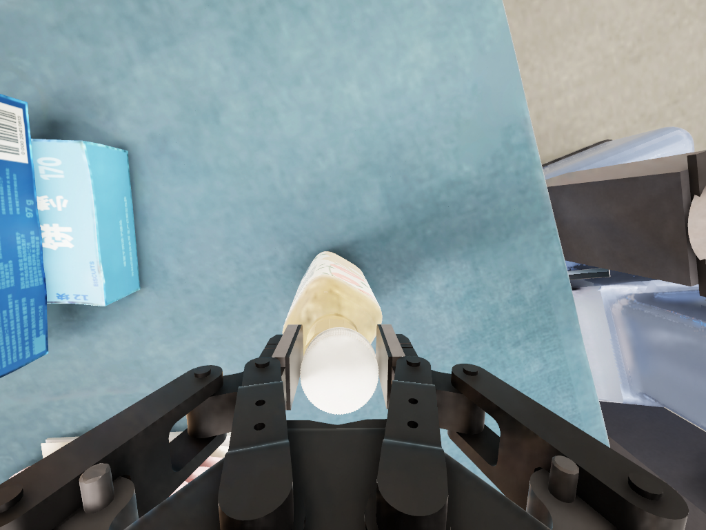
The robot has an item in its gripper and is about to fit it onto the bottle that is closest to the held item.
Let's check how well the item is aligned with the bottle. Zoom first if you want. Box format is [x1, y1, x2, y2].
[270, 280, 410, 420]
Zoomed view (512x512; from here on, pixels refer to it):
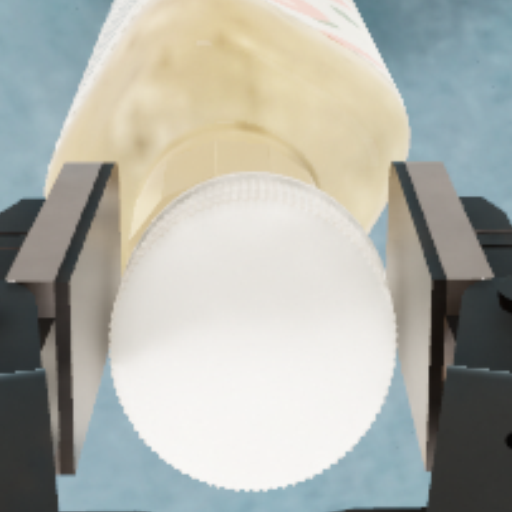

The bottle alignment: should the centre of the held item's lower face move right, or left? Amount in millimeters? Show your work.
Leading end at (254, 307), bottle at (231, 277)
Gap along the axis ≈ 9.4 mm
Pushed straight on, it lands at (252, 277)
Its miss has a component of 20.5 px right
Scale that way ≈ 6.73 px/mm
Offset = 20.5 / 6.73 = 3.0 mm
Answer: left, 3.0 mm

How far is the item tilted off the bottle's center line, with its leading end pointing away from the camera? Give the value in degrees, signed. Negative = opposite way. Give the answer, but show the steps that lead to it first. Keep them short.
If it were straight, the item would be seen about 28° from end-on
It's seen about 13° from end-on
Its rear end leans 28 - 13 = 15° closer to the camera, so its leading end points farther from the camera
Answer: +15

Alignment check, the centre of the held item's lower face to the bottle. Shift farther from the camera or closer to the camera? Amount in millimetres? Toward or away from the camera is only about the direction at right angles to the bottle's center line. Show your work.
Leading end at (254, 307), bottle at (231, 277)
Gap along the axis ≈ 9.4 mm
Pushed straight on, it lands at (252, 277)
Its miss has a component of 1.4 px farther from the camera
Scale that way ≈ 6.28 px/mm
Offset = 1.4 / 6.28 = 0.2 mm
Answer: closer, 0.2 mm
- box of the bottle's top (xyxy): [123, 176, 337, 376]
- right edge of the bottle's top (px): (340, 270)
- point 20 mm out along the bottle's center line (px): (233, 347)
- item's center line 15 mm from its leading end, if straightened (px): (258, 365)
